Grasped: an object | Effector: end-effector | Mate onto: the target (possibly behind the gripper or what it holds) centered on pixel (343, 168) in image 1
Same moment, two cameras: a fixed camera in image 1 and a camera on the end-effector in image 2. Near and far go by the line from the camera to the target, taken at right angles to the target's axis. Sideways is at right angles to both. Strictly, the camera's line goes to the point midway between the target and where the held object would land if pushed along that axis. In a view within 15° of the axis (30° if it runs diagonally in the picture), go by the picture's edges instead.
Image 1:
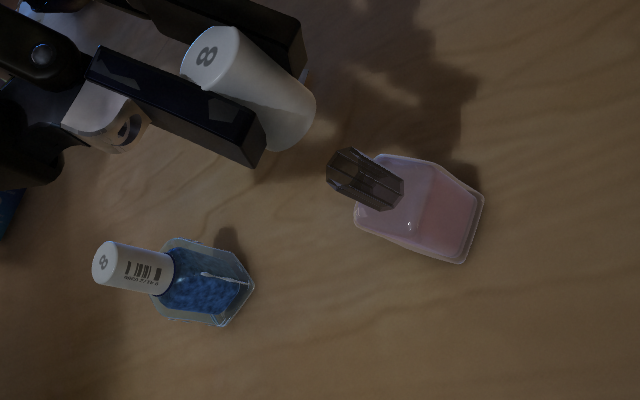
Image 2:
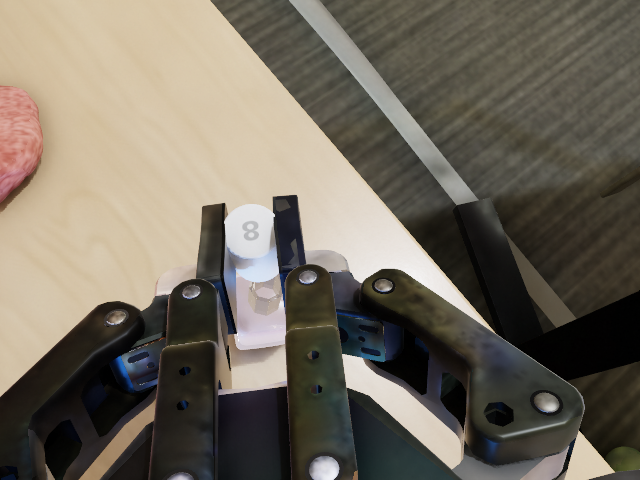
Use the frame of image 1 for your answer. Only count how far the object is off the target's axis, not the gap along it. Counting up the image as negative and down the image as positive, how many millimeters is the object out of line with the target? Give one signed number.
-4 mm
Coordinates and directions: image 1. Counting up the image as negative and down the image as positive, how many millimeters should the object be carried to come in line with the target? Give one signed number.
+4 mm
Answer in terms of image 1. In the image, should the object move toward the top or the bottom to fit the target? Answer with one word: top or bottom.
bottom
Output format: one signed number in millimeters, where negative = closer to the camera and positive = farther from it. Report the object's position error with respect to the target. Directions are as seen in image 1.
-2
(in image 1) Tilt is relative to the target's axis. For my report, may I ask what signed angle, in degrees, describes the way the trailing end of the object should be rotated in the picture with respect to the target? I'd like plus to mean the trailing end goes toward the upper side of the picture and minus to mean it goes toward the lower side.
-6°
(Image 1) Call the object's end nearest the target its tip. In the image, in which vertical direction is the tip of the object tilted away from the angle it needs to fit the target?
Down
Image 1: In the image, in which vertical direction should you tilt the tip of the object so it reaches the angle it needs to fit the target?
Up
